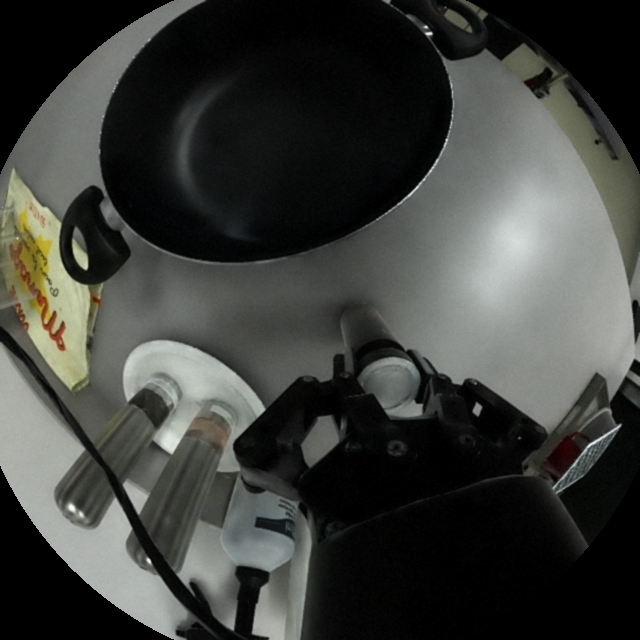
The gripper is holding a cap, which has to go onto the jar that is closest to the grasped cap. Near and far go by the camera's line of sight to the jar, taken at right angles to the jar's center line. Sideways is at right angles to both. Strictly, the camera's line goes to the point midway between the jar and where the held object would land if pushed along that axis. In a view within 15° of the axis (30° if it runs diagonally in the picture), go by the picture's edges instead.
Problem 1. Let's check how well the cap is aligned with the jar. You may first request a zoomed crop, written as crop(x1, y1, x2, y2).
crop(310, 290, 430, 410)
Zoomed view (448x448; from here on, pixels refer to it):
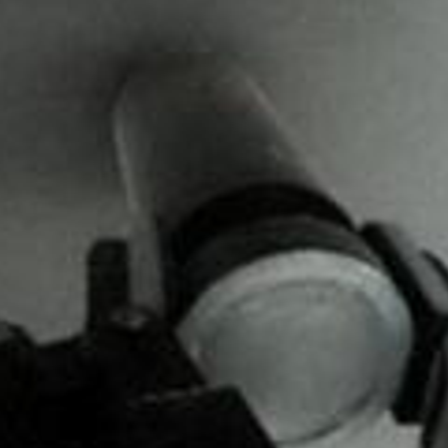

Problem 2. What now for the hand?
It's lined up and straight, so push it straight on.
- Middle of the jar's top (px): (260, 283)
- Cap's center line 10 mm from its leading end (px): (288, 358)
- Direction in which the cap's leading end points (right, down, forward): [0.03, -0.32, 0.95]
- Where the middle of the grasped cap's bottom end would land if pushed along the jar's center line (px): (258, 283)
